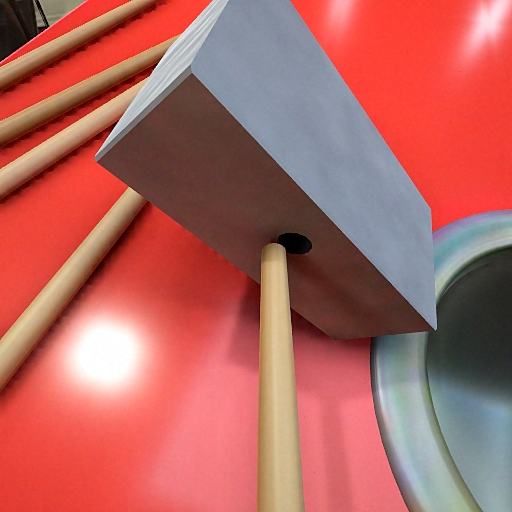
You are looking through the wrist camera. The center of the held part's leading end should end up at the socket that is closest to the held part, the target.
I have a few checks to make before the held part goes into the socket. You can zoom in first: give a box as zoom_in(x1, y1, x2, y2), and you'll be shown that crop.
zoom_in(60, 160, 360, 460)
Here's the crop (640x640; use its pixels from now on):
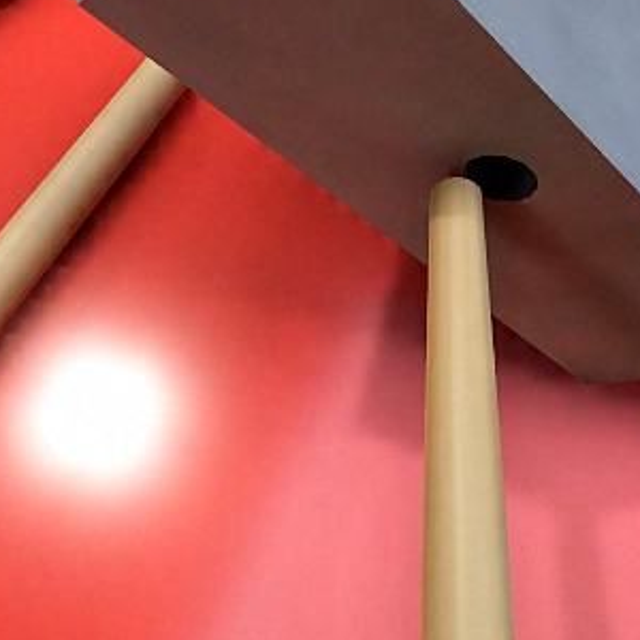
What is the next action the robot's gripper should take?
Tilt the held part's tail end 12 degrees left and 2 degrees farther from the camera, pivoting on its leading end. Shift the held part 0.34 cm right. Then guide it straight in.
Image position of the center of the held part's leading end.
x=455, y=188
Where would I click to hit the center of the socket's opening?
x=499, y=179
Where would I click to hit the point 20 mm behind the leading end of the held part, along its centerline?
x=462, y=426
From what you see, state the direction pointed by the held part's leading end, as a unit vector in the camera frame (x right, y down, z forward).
[0.01, -0.82, 0.57]
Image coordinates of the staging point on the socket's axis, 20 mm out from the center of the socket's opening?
x=452, y=407
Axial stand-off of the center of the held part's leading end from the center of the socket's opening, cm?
0.20 cm
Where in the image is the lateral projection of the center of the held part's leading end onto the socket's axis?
x=495, y=198
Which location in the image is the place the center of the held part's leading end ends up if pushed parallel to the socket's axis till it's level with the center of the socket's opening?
x=460, y=170
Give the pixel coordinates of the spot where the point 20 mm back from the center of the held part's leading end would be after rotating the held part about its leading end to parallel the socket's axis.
x=399, y=422
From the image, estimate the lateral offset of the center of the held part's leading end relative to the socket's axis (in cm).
0.34 cm
